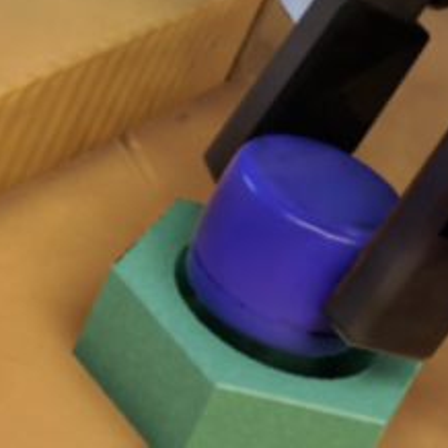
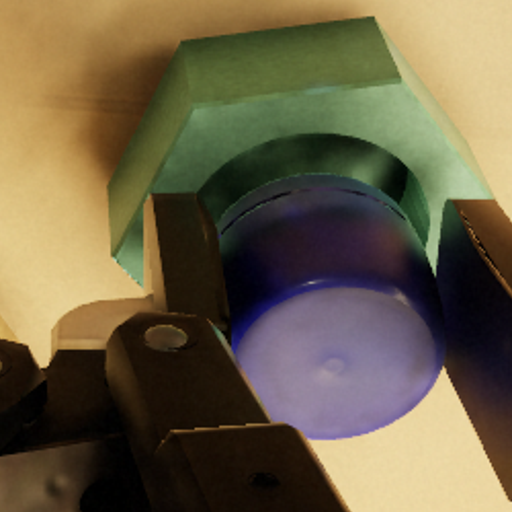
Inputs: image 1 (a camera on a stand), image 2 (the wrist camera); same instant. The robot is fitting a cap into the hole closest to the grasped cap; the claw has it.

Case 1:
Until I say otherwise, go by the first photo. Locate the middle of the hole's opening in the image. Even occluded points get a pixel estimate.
(278, 304)
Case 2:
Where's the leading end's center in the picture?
(272, 297)
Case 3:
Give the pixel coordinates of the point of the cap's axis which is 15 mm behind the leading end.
(311, 219)
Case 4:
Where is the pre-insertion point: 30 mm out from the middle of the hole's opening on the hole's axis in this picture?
(356, 151)
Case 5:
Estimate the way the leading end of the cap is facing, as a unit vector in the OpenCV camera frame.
[-0.41, 0.81, 0.41]
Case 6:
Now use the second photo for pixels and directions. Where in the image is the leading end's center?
(308, 257)
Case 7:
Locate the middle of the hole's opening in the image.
(305, 236)
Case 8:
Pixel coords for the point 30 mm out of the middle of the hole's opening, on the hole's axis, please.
(347, 391)
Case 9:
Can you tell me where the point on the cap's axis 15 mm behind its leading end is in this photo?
(325, 329)
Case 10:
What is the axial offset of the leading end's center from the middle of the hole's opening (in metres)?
0.0018
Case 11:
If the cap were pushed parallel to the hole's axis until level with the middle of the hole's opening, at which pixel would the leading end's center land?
(306, 248)
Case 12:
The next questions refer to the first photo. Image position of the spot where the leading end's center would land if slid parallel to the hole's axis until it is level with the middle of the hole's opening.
(268, 306)
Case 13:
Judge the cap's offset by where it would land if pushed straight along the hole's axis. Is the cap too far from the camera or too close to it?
Too close to the camera, by 1.8 mm.
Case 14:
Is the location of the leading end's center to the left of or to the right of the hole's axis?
Left
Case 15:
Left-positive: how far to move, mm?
-1.3 mm
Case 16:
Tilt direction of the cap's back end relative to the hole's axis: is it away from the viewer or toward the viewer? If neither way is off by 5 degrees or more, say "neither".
neither
